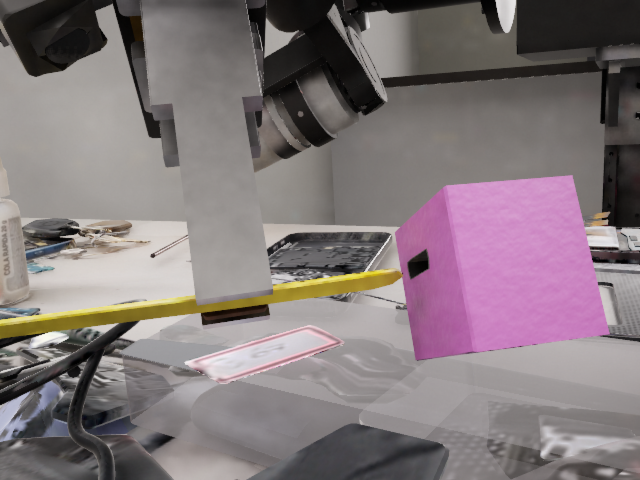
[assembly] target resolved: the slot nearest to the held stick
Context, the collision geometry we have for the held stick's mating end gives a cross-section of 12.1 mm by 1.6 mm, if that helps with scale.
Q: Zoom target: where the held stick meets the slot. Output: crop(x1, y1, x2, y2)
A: crop(260, 150, 490, 380)
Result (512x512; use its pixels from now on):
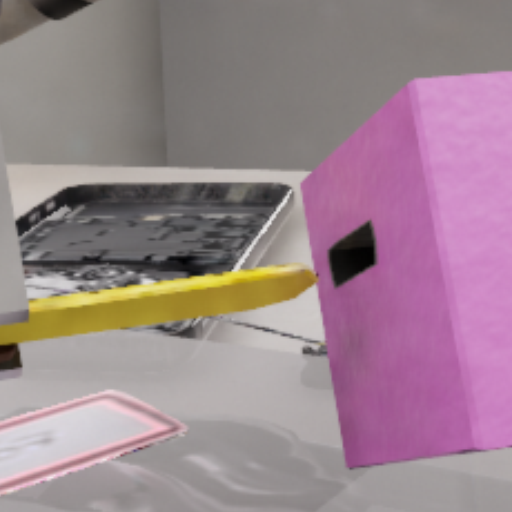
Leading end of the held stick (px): (316, 280)
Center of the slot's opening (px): (351, 255)
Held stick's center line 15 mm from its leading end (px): (180, 297)
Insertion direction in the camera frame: [0.98, -0.09, 0.18]
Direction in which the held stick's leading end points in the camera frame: [0.98, -0.11, 0.17]
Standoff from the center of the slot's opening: 4.4 mm
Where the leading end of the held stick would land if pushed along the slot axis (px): (355, 276)
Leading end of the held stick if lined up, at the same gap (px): (312, 259)

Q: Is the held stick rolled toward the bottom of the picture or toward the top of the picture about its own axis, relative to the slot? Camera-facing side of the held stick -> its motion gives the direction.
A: Up

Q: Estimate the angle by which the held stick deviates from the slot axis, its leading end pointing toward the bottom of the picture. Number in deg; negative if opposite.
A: -1

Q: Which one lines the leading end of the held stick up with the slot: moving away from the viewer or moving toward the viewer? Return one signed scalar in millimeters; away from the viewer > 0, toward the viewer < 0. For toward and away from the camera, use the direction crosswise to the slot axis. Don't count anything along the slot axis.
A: 0.6

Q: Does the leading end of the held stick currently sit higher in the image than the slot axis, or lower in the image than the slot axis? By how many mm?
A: Lower, 2.3 mm

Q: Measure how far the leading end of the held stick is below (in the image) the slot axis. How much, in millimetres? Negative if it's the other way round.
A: 2.3

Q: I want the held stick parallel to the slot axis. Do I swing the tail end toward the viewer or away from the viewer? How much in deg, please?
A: 0°
